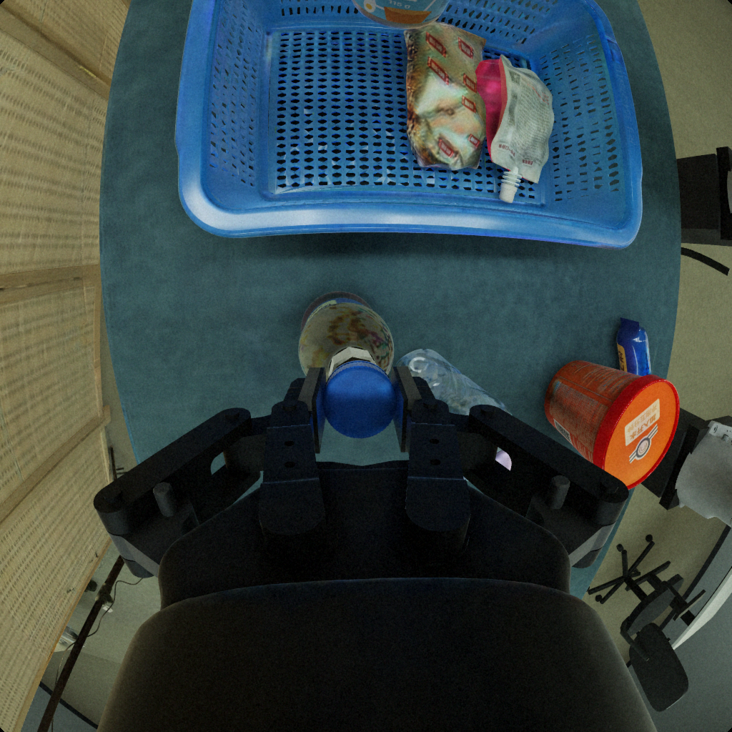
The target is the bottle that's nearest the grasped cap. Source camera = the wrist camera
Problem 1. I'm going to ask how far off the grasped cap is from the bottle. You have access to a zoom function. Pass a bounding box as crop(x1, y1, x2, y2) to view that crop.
crop(300, 340, 410, 450)
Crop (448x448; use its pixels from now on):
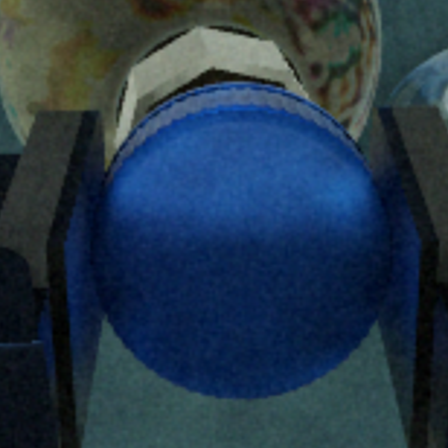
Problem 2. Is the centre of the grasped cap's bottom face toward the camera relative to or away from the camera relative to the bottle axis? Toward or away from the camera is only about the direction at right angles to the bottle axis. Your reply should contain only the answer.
Away
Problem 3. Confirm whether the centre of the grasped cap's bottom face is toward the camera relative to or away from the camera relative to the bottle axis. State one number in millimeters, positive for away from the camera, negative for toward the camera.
3
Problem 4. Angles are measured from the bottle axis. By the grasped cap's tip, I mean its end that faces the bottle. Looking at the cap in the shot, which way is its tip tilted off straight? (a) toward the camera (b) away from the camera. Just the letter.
b
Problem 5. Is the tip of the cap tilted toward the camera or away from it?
away
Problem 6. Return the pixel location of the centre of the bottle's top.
[225, 159]
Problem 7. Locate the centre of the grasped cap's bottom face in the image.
[238, 222]
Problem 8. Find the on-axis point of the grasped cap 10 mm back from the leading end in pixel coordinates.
[240, 241]
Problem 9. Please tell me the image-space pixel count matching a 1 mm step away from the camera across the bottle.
8.1
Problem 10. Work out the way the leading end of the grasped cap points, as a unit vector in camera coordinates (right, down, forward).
[-0.04, -0.12, 0.99]
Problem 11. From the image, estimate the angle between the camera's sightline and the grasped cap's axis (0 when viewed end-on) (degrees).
11
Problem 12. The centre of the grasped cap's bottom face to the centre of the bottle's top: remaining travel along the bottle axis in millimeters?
13 mm
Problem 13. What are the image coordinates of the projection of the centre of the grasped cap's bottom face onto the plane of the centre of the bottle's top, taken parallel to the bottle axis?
[225, 182]
